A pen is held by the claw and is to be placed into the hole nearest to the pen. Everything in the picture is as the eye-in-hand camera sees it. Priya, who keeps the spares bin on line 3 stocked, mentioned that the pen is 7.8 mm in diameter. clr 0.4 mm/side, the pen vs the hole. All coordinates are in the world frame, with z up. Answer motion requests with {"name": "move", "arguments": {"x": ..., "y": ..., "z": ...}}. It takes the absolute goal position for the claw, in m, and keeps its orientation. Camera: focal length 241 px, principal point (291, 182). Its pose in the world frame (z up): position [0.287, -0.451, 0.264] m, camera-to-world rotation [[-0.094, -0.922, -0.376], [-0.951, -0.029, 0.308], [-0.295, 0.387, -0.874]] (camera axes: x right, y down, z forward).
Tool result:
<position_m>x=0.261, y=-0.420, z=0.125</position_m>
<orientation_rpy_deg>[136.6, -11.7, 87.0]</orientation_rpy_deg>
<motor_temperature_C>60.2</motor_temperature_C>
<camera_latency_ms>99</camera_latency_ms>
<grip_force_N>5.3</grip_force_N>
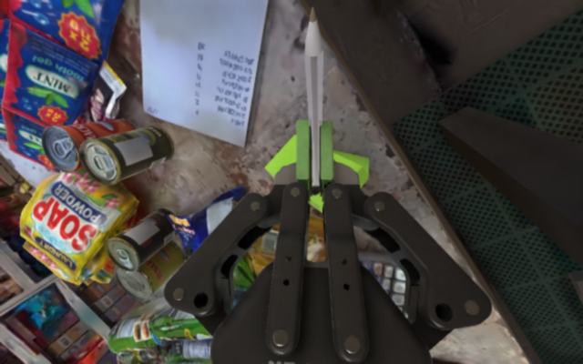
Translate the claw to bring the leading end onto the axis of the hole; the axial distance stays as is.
{"name": "move", "arguments": {"x": 0.257, "y": -0.419, "z": 0.130}}
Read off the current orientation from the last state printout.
[136.6, -11.7, 87.0]
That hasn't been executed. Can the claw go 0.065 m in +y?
{"name": "move", "arguments": {"x": 0.261, "y": -0.355, "z": 0.125}}
